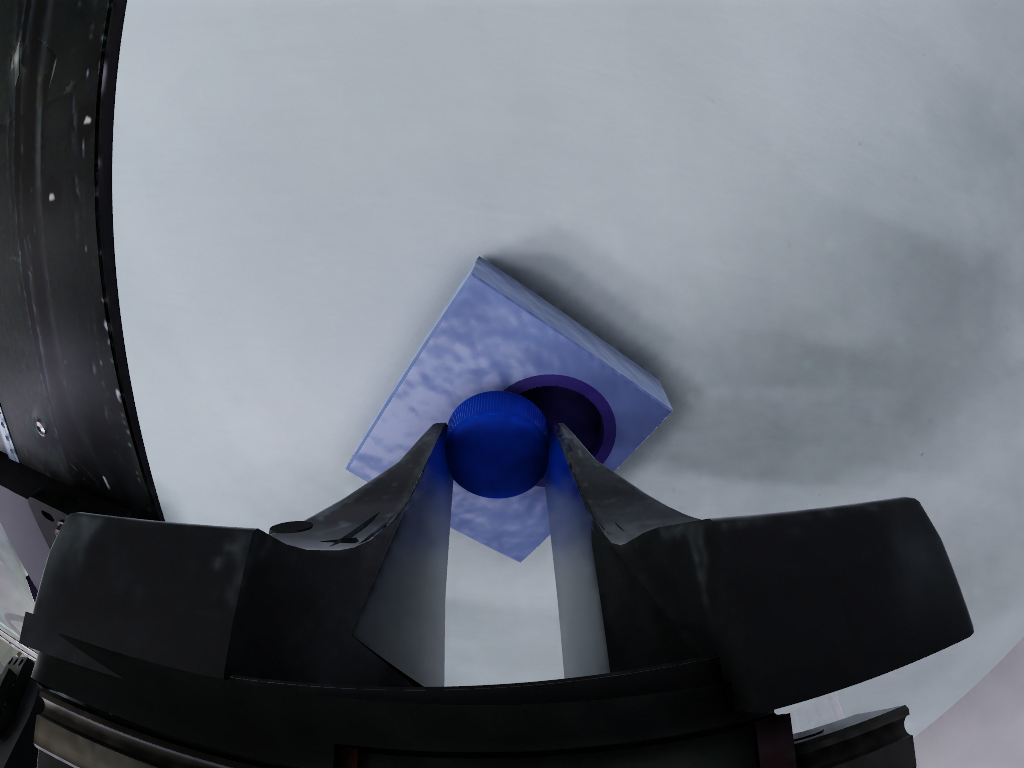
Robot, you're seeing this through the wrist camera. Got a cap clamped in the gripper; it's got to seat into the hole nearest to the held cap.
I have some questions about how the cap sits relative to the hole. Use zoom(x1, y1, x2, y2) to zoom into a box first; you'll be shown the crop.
zoom(290, 260, 630, 600)
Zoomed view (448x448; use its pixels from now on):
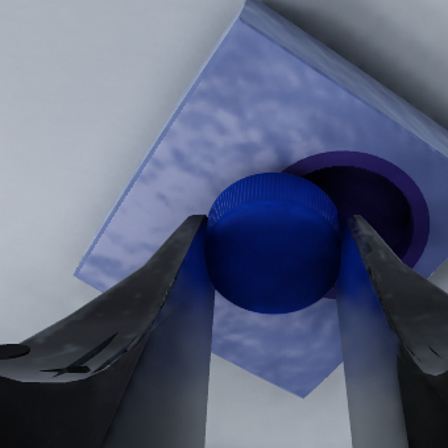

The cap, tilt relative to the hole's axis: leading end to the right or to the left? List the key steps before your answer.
Leading end at [273, 231]
10 mm back along its center line: [273, 256]
If it were straight, that would be at [270, 257]
The difference has a component of 2.6 px to the right
At about 4.67 px/mm, that's 2.6 / 4.67 = 0.6 mm
Its back end leans asin(0.6 / 10) = 3° that way, so its leading end points to the left
So: Left

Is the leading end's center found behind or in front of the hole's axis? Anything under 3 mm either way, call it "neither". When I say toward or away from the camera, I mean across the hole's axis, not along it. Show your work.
Leading end at [273, 231], hole at [342, 230]
Gap along the axis ≈ 2.3 mm
Pushed straight in, it lands at [274, 226]
Its miss has a component of 1.3 px toward the viewer
Scale that way ≈ 3.66 px/mm
Offset = 1.3 / 3.66 = 0.4 mm
So: neither

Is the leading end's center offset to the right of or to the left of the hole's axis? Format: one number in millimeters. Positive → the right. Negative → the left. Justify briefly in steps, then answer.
Leading end at [273, 231], hole at [342, 230]
Gap along the axis ≈ 2.3 mm
Pushed straight in, it lands at [274, 226]
Its miss has a component of 68.0 px to the left
Scale that way ≈ 4.36 px/mm
Offset = 68.0 / 4.36 = 15.6 mm
So: -15.6

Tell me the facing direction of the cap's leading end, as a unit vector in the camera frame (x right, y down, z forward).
[-0.01, -0.45, 0.89]

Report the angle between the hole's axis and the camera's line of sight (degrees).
33°

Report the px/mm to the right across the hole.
4.3

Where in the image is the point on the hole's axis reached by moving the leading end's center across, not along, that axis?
[342, 235]
